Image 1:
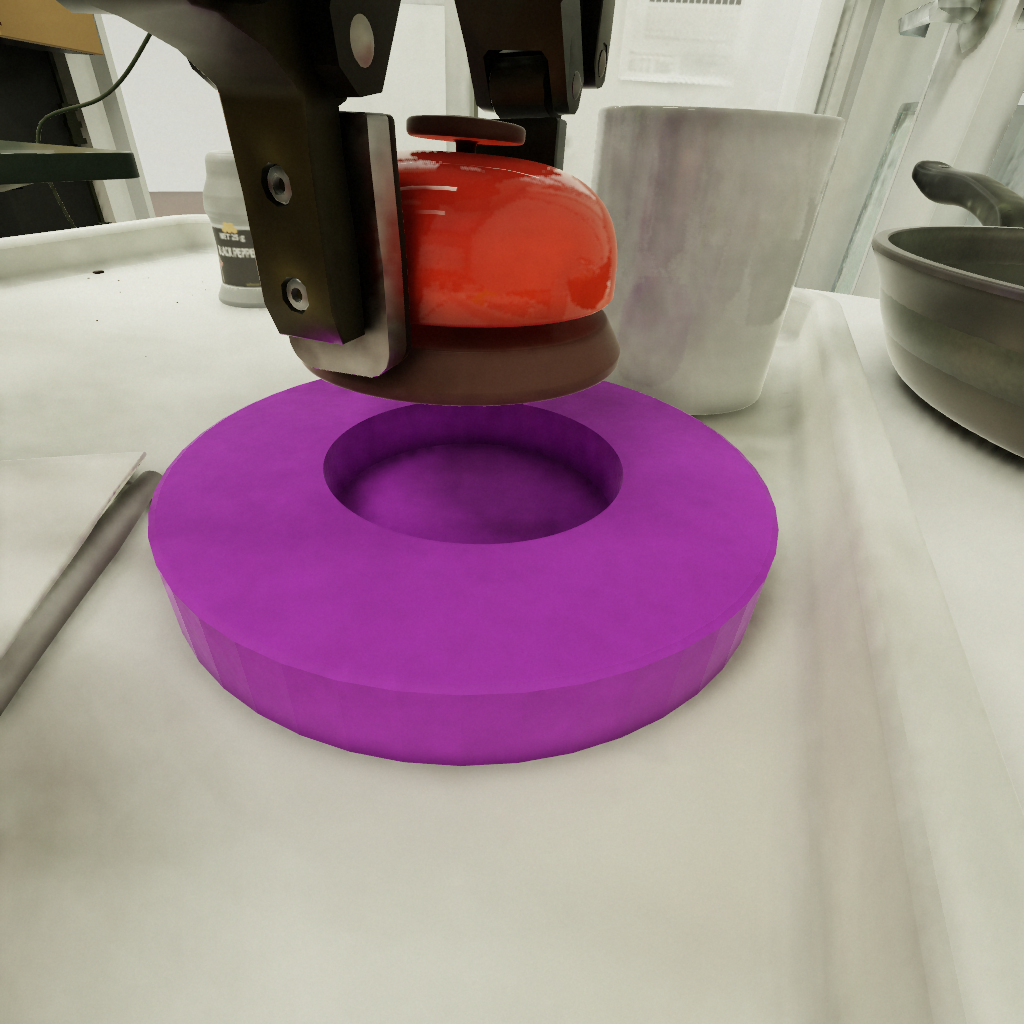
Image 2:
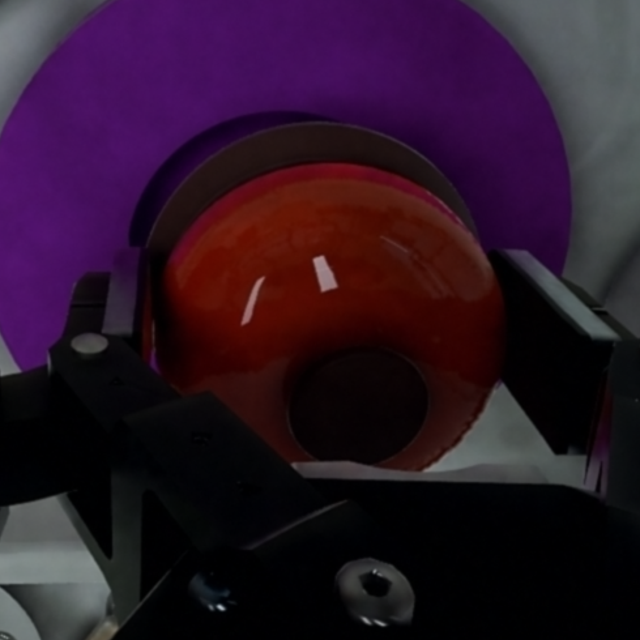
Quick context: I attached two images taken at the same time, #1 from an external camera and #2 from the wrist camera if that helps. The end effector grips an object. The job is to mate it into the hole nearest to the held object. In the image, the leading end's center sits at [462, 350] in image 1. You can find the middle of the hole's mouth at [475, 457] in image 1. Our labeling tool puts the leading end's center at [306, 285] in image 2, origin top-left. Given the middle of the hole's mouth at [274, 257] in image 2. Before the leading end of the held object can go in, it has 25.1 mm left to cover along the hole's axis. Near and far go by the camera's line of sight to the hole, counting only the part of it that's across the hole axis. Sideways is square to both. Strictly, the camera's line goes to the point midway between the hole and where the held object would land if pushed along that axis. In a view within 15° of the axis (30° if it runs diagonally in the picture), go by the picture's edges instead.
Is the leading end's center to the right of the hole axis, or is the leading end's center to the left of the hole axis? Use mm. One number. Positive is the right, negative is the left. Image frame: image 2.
4.7
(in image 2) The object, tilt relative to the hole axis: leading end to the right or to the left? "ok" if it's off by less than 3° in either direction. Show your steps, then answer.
Leading end at [306, 285]
30 mm back along its center line: [337, 362]
If it were straight, that would be at [335, 364]
The difference has a component of 2.3 px to the right
At about 5.75 px/mm, that's 2.3 / 5.75 = 0.4 mm
Its rear end leans asin(0.4 / 30) = 1° that way, so its leading end points to the left
=> ok
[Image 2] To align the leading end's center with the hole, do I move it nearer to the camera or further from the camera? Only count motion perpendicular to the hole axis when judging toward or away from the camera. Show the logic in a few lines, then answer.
Image 2: leading end at [306, 285], hole at [274, 257]
Image 1: leading end at [462, 350], hole at [475, 457]
Let g be the gap along the axis, d the offset away from image 2's camera, and s the offset to the right in image 2
s ≈ 4.7 mm
In image 2 it looks 7.6 mm out along the axis: 0.45 g + 0.89 d - 0.02 s = 7.6
In image 1 it looks 24.4 mm out along the axis: 0.88 g - 0.05 d + 0.47 s = 24.4
Solving: g = 25.0 mm, d = -4.0 mm
=> Further
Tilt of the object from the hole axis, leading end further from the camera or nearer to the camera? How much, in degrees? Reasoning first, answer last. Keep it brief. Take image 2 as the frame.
If it were straight, the object would be seen about 29° from end-on
It's seen about 29° from end-on
Its rear end leans 29 - 29 = 0°
=> 0°
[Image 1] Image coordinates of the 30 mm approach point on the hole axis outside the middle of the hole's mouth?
[477, 336]
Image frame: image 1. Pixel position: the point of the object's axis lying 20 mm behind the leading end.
[461, 257]
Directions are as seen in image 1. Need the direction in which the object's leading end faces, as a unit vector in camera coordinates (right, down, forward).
[-0.04, 0.84, 0.54]
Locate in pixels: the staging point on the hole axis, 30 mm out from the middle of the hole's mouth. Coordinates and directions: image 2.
[294, 319]
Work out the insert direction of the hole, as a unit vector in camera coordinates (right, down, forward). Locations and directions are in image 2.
[0.00, -0.36, 0.93]
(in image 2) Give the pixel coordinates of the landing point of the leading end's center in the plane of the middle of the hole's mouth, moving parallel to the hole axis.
[287, 237]
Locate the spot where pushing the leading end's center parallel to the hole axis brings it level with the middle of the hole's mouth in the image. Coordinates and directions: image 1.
[462, 447]
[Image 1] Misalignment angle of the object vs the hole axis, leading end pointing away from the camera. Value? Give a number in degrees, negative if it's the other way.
-1
